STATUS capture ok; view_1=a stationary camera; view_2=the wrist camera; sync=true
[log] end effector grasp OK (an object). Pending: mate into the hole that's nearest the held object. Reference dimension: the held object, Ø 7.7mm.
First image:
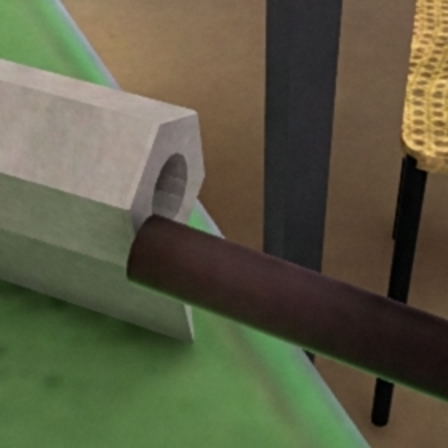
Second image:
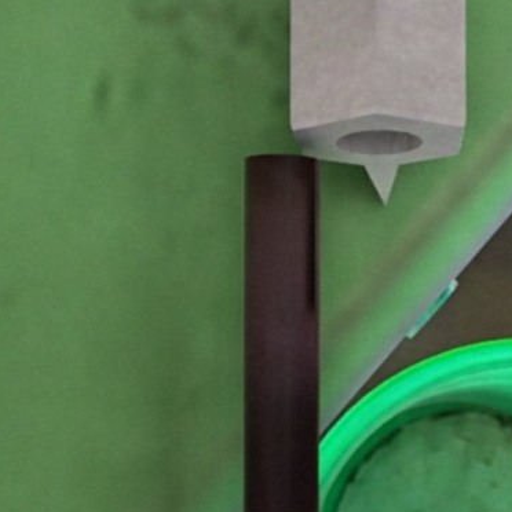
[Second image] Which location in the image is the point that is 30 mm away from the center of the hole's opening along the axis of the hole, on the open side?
(379, 449)
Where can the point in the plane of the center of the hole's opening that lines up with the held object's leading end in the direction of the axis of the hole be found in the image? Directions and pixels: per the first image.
(127, 243)
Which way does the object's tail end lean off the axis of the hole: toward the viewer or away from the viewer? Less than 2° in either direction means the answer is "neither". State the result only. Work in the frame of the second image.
away
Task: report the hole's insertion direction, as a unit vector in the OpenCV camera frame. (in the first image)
[-0.93, -0.29, 0.21]
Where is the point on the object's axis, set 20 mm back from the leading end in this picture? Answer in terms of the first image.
(326, 316)
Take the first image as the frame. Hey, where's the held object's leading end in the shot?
(144, 248)
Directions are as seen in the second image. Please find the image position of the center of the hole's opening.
(379, 143)
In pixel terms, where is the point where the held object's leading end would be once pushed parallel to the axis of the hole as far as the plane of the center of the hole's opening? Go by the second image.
(281, 141)
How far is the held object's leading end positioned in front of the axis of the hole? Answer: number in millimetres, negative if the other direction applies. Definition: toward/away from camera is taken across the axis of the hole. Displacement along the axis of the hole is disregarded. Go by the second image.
0.4
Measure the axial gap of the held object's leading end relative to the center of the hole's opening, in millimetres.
1.9
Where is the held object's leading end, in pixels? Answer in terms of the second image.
(281, 160)
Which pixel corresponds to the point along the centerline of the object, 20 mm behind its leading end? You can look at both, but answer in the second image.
(281, 366)
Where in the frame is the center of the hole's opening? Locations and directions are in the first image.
(170, 191)
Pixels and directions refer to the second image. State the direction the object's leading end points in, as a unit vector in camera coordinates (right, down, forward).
[0.01, -1.00, -0.06]
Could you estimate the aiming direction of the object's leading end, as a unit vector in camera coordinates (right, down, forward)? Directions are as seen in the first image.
[-0.93, -0.35, 0.15]
